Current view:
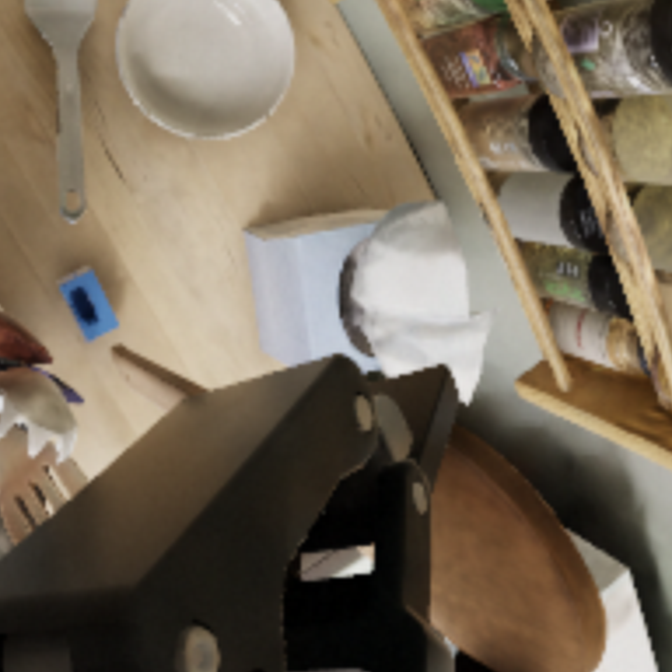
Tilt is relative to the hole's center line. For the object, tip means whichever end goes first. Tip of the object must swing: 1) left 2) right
2

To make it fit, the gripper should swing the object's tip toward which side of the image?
Right

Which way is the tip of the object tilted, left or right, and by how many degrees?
Left, 6.0 degrees

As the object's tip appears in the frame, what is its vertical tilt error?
Tip tilted down
